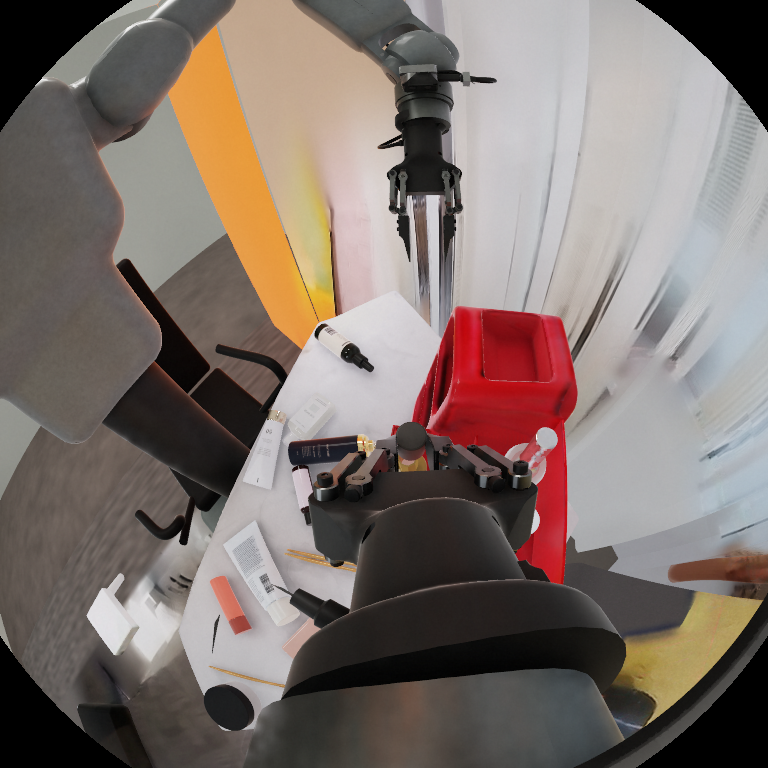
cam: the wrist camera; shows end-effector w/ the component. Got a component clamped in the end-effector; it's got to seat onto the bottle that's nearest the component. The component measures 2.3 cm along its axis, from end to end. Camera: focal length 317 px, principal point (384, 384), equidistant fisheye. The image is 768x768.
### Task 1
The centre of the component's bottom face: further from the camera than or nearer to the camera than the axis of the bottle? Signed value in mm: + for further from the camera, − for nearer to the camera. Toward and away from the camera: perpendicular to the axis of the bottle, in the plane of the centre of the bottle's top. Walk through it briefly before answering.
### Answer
Bottom at (410, 447), bottle at (407, 457)
Gap along the axis ≈ 35.9 mm
Pushed straight on, it lands at (412, 462)
Its miss has a component of 5.9 px nearer to the camera
Scale that way ≈ 1.09 px/mm
Offset = 5.9 / 1.09 = 5.4 mm
=> -5.4

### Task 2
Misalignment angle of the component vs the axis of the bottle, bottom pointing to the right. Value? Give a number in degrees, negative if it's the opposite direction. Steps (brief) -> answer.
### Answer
Bottom at (410, 447)
20 mm back along its center line: (411, 437)
If it were straight, that would be at (409, 436)
The difference has a component of 2.0 px to the right
At about 1.45 px/mm, that's 2.0 / 1.45 = 1.4 mm
Its tail end leans asin(1.4 / 20) = 4° that way, so its bottom points to the left
=> -4

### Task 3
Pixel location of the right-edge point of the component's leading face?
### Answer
(425, 445)

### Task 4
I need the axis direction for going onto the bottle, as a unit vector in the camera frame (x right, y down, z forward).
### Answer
[0.12, 0.55, 0.83]

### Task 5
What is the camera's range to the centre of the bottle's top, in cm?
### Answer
27.4 cm

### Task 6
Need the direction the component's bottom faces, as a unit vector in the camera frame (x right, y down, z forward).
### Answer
[0.05, 0.53, 0.84]
